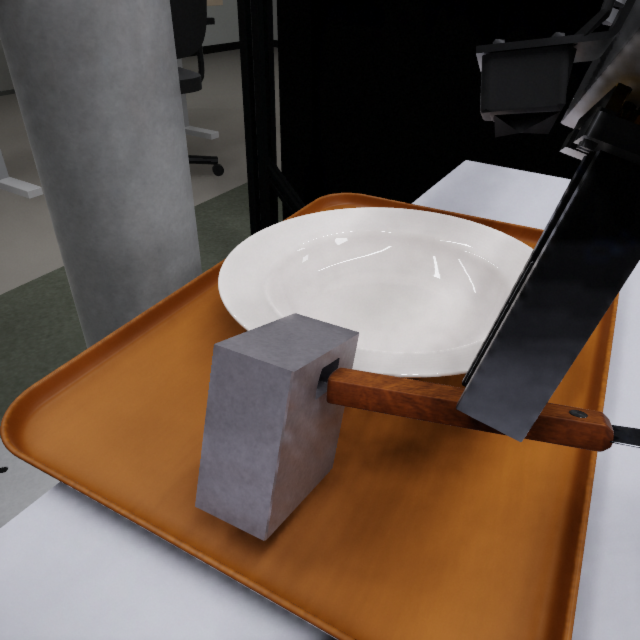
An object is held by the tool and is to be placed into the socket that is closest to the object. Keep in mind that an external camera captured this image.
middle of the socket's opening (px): (327, 378)
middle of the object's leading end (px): (330, 384)
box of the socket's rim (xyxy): [315, 357, 339, 399]
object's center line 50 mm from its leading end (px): (461, 407)
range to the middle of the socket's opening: 20.8 cm
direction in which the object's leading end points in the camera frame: [-0.95, -0.13, 0.29]
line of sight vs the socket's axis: 71°
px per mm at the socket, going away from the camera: 0.8
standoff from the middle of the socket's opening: 2 mm
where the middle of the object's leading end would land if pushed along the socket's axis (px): (326, 382)
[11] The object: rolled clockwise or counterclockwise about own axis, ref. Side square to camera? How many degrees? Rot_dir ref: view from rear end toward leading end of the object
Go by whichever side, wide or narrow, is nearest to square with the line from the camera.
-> counterclockwise, 24°
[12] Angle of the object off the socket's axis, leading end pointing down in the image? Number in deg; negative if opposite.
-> 9
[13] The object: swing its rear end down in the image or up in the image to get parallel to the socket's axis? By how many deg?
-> down, 9°
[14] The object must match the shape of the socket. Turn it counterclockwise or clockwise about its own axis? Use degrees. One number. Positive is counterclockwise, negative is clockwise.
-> -2
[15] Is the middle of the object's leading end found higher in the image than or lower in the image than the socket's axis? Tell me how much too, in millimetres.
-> lower, 2 mm
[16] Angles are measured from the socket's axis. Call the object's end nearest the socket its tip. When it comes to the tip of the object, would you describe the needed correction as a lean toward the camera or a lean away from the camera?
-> Away
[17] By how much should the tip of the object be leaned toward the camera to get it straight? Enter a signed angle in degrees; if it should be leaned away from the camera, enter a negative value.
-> -4°
